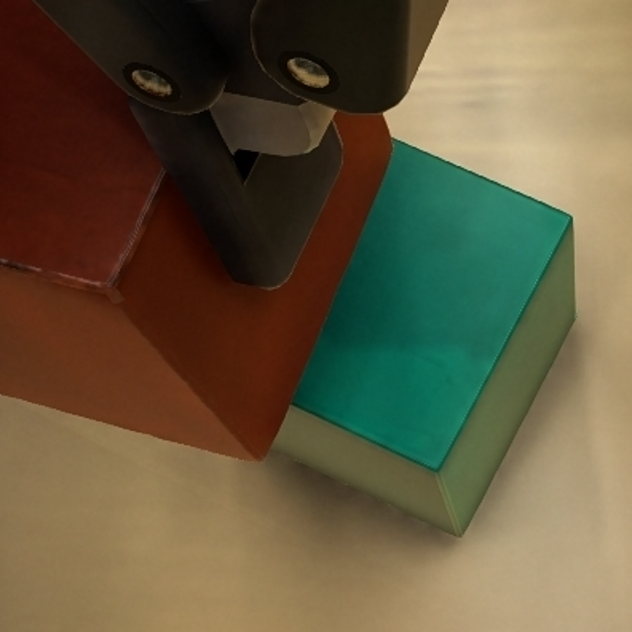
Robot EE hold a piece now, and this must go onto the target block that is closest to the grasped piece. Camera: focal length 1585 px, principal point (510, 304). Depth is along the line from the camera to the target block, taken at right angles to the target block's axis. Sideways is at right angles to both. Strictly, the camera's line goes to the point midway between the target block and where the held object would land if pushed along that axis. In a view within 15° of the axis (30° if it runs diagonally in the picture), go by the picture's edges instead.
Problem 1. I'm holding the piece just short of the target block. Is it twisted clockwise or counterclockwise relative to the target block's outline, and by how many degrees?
Counterclockwise, 8.4 degrees.

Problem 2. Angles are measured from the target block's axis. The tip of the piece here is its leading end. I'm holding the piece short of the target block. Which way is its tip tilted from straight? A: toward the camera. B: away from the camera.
A

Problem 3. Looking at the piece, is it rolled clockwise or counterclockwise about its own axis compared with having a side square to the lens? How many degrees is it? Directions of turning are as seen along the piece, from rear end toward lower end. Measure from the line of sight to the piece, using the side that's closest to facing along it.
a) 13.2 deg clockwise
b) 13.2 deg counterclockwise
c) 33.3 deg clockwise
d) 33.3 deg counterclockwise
d

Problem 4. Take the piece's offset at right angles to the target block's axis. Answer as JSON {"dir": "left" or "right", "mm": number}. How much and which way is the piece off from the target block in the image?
{"dir": "left", "mm": 24}

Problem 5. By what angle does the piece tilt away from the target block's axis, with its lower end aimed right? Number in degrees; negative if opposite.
4.8

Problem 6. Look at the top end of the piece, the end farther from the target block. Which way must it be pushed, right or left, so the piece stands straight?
Right

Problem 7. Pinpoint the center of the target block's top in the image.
(370, 277)

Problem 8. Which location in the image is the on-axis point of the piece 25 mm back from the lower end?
(101, 171)

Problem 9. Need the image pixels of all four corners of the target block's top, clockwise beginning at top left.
(309, 96), (577, 213), (438, 477), (160, 342)

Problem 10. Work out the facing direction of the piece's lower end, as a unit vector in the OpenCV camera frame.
[0.17, 0.43, 0.88]

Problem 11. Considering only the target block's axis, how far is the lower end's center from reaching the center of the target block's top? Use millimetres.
13 mm

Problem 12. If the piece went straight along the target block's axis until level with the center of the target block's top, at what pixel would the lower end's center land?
(193, 295)
